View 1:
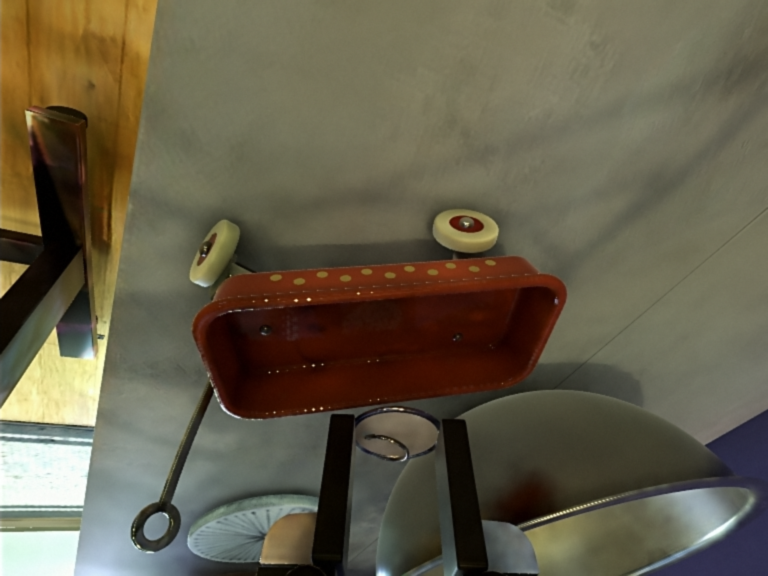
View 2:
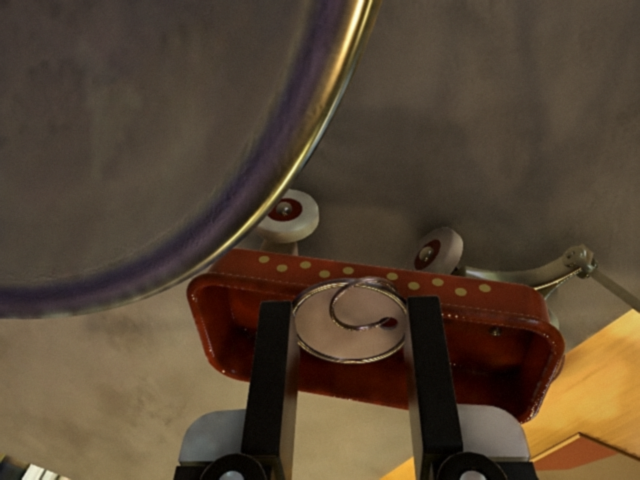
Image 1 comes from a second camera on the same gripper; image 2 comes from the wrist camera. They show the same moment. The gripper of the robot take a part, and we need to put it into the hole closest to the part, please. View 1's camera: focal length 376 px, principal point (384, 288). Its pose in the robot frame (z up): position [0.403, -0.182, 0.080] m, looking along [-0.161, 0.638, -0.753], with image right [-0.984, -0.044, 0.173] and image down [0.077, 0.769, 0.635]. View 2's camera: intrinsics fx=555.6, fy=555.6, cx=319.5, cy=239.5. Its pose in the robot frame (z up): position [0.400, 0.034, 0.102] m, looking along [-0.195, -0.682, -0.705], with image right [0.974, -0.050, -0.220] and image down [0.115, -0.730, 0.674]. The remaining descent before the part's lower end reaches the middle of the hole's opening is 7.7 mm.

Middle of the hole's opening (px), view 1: (391, 355)
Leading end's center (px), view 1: (393, 429)
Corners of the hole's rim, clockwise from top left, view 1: (195, 315), (567, 284), (522, 383), (235, 419)
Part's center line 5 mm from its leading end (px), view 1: (393, 444)
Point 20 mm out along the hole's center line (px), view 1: (407, 417)
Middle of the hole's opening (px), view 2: (361, 357)
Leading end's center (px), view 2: (353, 316)
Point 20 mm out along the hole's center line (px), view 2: (348, 421)
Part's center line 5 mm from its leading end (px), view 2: (353, 333)
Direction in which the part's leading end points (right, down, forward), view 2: [0.03, -0.68, 0.73]
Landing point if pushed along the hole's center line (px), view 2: (359, 293)
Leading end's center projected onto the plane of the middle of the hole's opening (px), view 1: (389, 408)
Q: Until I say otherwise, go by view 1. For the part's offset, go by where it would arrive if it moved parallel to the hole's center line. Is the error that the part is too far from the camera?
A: Yes
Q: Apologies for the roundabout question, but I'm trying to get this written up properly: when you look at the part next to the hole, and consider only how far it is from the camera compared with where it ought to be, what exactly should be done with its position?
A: Move it closer to the camera
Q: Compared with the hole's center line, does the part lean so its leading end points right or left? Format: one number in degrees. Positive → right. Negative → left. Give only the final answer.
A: 10.8
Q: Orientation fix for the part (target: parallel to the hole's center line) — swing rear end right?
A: Yes
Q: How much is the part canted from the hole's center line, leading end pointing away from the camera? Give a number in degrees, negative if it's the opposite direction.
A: 1.6
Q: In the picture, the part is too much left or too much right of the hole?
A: Too much left
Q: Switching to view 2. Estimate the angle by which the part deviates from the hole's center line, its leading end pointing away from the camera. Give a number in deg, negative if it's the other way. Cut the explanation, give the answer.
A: 1.9
